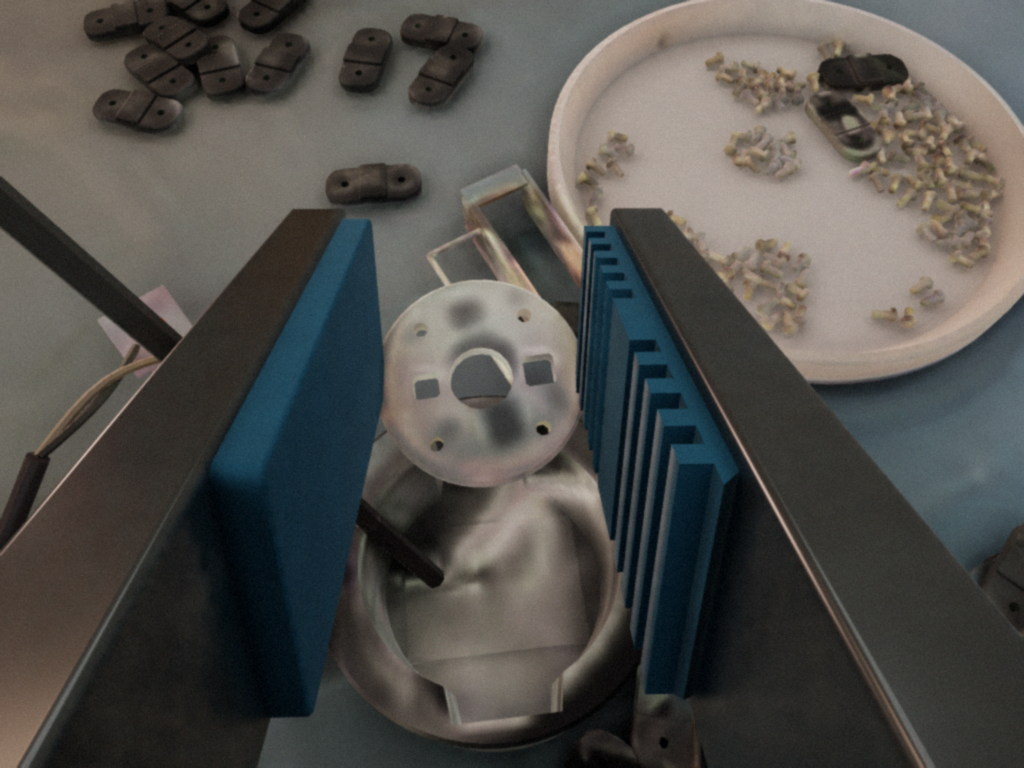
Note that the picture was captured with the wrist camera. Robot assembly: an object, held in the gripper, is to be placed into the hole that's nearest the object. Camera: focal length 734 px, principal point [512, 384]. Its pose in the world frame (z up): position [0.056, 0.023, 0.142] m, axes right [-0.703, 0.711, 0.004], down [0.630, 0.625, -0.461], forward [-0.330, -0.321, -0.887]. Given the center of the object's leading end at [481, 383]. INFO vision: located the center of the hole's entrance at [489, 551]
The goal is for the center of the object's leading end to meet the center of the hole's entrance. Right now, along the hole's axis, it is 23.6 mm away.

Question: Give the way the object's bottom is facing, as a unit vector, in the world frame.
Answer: [-0.15, -0.18, -0.97]
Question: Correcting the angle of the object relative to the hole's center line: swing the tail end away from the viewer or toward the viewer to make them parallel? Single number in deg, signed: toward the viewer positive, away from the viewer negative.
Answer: -14
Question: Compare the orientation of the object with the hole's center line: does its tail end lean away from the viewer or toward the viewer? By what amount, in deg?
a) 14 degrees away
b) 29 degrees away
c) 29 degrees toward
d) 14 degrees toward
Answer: d
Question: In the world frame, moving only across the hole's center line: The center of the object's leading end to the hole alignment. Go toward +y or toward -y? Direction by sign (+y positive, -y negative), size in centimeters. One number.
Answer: 1.10
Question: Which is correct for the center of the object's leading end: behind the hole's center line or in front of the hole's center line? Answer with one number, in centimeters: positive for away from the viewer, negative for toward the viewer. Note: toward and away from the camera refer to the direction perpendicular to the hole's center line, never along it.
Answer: 1.49
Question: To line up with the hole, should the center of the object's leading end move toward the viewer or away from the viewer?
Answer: toward
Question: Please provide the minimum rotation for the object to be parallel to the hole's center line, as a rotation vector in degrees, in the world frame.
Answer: [11, -9, 0]
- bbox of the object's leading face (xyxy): [377, 287, 583, 487]
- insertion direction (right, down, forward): [0.00, 0.46, 0.89]
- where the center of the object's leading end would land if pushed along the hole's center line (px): [486, 454]
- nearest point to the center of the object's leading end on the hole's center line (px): [485, 498]
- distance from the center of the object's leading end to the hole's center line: 1.50 cm
